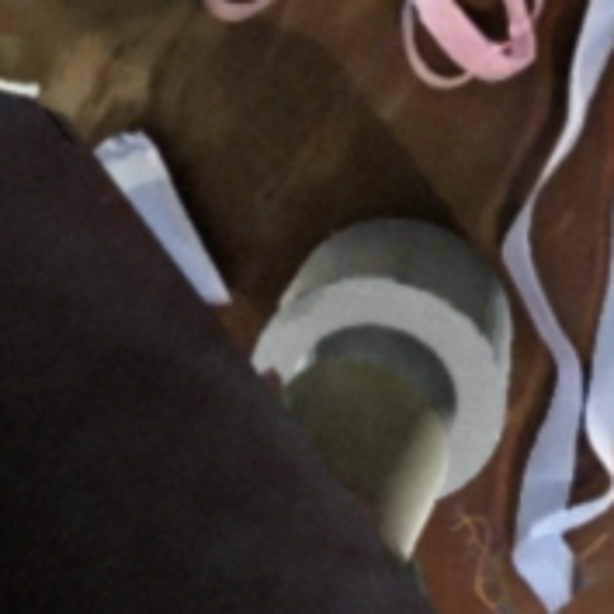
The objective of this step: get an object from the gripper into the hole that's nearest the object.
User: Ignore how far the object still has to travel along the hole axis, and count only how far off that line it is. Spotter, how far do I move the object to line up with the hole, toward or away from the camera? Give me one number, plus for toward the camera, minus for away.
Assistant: -4.9 mm
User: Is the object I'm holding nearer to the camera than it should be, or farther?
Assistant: It's nearer than it should be.
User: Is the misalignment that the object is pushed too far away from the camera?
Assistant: No
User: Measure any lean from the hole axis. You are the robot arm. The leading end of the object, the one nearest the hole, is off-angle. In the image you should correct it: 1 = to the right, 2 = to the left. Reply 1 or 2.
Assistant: 2
